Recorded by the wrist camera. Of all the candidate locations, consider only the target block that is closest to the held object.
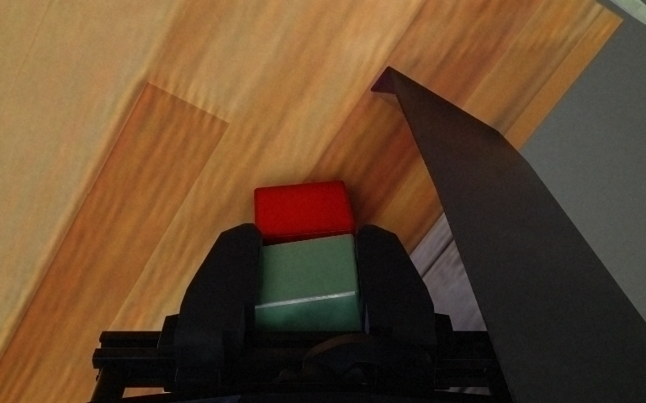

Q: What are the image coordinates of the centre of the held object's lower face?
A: (309, 282)
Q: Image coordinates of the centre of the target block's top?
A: (308, 271)
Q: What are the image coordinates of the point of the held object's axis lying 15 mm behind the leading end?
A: (309, 313)
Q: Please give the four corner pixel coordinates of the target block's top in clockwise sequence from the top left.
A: (254, 236), (356, 226), (358, 304), (263, 314)
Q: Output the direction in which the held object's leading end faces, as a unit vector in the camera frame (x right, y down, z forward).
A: [-0.02, -0.48, 0.88]
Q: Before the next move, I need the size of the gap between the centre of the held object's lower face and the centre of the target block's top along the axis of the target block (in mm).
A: 10.6 mm
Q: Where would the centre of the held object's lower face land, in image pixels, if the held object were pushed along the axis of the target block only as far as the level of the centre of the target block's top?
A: (307, 261)
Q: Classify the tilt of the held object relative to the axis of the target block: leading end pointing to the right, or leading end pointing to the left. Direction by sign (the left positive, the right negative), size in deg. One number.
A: -4
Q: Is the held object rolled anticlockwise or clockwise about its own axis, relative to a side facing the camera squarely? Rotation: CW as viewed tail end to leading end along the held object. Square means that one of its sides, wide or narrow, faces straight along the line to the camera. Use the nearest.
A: anticlockwise
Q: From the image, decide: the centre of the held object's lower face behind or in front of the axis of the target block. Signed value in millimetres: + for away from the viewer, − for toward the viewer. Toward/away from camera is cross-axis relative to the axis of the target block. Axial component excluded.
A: -4.1
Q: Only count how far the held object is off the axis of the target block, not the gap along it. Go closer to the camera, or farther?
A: Farther.
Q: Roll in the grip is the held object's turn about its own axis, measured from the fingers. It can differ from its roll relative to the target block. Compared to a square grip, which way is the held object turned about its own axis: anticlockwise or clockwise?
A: anticlockwise
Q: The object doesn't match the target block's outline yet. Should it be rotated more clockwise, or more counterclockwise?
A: It should be rotated more clockwise.
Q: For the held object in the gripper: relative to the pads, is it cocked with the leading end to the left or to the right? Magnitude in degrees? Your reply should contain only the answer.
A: 0°
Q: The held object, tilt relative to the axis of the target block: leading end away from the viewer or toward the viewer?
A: away
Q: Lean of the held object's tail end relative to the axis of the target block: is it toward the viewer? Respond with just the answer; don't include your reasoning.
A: yes
